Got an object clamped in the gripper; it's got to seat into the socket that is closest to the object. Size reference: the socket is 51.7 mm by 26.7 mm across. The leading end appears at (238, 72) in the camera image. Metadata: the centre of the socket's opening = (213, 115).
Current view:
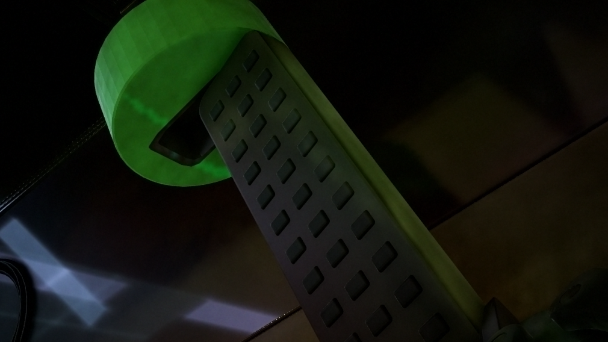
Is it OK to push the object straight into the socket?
No. Roll the object 12.9 degrees clockwise, as seen from its tail end. Shift the object 18.8 mm to the left and 16.3 mm away from the viewer. Then push it straight in.
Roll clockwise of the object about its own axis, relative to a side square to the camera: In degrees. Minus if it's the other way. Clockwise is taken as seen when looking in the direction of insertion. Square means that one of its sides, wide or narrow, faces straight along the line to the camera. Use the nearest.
-28.9
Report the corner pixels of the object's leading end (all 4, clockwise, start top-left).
(246, 28), (279, 43), (231, 112), (197, 101)
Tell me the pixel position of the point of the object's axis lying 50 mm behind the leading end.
(285, 146)
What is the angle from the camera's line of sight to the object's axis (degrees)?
41.1 degrees
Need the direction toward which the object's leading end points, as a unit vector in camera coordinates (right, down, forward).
[-0.43, -0.67, 0.61]
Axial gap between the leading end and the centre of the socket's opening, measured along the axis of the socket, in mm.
1.7 mm
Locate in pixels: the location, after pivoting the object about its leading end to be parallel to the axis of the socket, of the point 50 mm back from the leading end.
(285, 147)
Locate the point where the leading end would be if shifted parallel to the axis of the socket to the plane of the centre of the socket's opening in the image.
(236, 70)
